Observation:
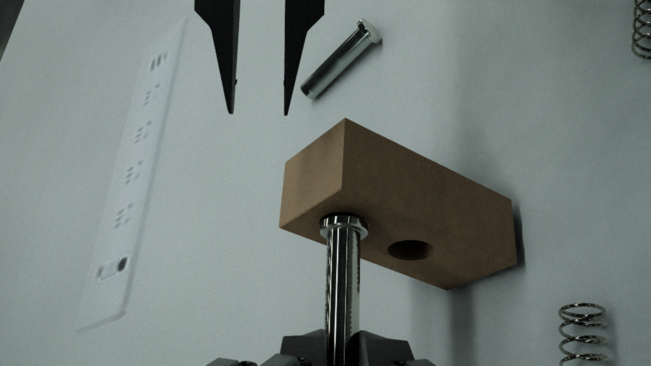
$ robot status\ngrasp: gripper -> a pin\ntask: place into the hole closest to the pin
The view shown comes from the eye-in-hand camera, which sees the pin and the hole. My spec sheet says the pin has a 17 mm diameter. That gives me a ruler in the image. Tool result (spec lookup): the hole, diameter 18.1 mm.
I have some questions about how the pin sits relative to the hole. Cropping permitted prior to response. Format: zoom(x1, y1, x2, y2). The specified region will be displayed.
zoom(240, 126, 480, 366)
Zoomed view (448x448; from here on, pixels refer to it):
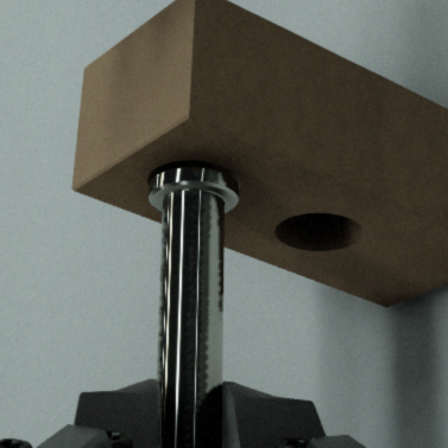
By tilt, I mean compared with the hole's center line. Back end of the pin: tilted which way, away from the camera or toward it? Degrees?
Away from the camera, 4°
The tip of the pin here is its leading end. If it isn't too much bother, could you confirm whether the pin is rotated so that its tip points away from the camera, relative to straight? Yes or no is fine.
No
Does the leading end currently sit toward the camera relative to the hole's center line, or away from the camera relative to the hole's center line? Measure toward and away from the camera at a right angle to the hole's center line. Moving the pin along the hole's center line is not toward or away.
toward
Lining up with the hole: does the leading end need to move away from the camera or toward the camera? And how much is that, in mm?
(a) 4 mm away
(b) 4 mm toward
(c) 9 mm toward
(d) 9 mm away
a
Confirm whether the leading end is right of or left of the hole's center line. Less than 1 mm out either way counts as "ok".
ok
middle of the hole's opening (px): x=193, y=182
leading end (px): x=193, y=184
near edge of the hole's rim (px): x=195, y=160
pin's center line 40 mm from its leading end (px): x=189, y=391
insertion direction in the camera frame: [0.06, -0.85, 0.52]
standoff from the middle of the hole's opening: 2 mm
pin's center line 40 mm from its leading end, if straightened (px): x=184, y=387
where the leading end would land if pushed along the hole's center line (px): x=194, y=173
